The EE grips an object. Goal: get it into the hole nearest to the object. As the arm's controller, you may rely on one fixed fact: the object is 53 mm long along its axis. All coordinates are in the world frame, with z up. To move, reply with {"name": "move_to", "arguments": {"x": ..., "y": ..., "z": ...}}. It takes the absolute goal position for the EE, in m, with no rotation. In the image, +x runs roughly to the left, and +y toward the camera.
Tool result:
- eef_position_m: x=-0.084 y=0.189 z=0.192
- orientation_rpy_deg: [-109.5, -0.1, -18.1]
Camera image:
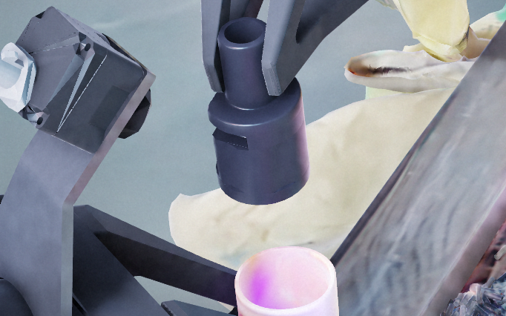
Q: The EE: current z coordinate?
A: 0.192
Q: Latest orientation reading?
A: [-109.5, -0.1, -18.1]
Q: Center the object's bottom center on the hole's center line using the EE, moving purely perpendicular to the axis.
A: {"name": "move_to", "arguments": {"x": -0.087, "y": 0.197, "z": 0.192}}
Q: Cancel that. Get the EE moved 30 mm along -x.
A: {"name": "move_to", "arguments": {"x": -0.114, "y": 0.189, "z": 0.192}}
